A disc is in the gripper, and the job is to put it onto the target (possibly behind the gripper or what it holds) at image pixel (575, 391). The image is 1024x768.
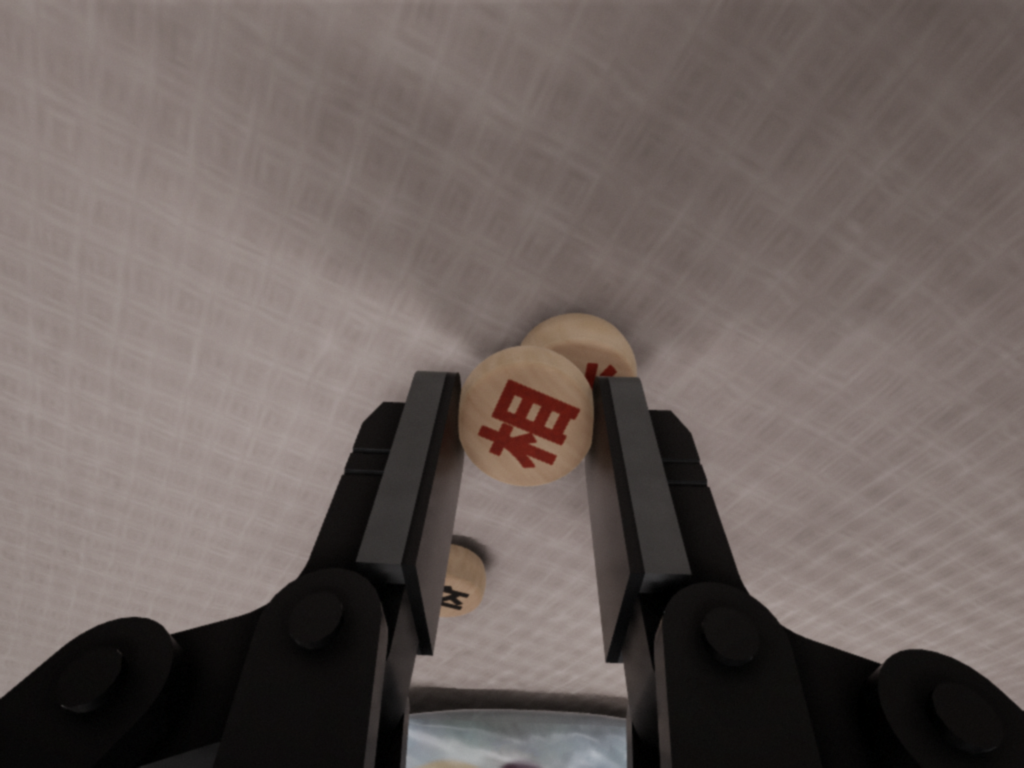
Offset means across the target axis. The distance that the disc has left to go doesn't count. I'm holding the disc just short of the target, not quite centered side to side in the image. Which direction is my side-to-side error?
Leftward.
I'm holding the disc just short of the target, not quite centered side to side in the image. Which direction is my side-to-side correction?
Rightward.
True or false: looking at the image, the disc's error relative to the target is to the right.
False
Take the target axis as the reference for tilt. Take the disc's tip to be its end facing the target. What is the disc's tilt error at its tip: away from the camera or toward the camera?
The tip is off by 18° away from the camera.
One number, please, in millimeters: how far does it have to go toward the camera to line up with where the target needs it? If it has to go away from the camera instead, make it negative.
-1.3 mm
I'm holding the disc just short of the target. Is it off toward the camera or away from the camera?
It's off toward the camera.
